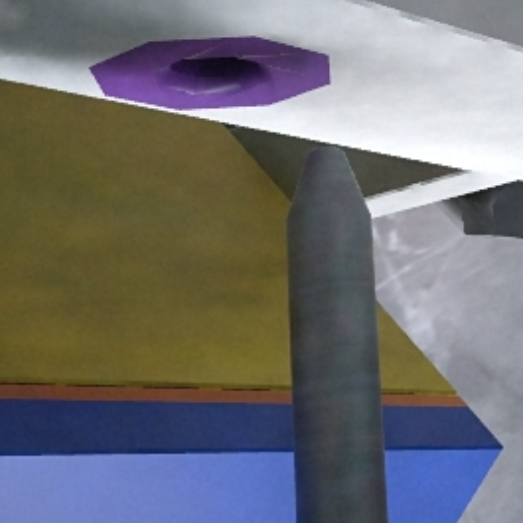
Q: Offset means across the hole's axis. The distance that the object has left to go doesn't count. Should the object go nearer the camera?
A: No

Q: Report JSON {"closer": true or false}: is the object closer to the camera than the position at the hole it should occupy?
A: {"closer": true}

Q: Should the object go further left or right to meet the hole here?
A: left

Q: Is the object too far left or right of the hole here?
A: right
